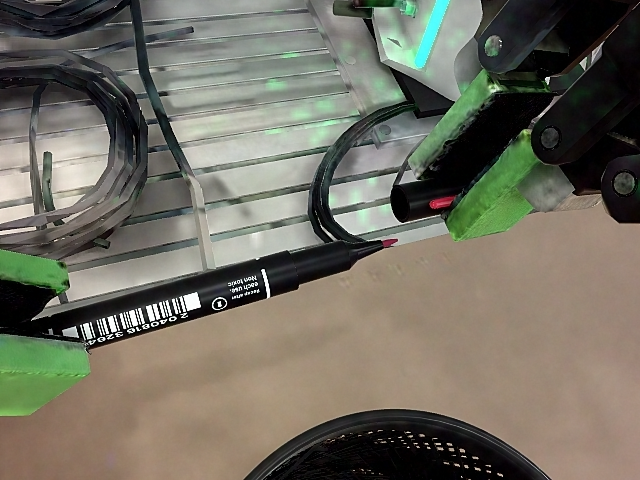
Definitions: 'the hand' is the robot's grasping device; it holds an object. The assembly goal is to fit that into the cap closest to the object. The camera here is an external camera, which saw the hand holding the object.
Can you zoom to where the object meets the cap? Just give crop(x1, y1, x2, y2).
crop(320, 140, 480, 300)
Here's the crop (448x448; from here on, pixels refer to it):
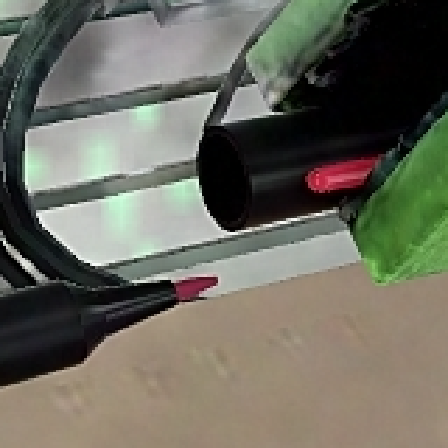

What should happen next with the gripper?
Swing the object's rear end 3° toward the top of the picture and 5° nearer to the camera, pivoting on its leading end. Shift the object 10 mm toward the top of the picture. Then guide it straight in.
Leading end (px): (218, 279)
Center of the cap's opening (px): (222, 178)
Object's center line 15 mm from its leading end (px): (78, 319)
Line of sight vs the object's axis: 68°
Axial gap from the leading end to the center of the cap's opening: 3 mm
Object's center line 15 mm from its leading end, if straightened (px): (81, 311)
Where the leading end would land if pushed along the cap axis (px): (243, 273)
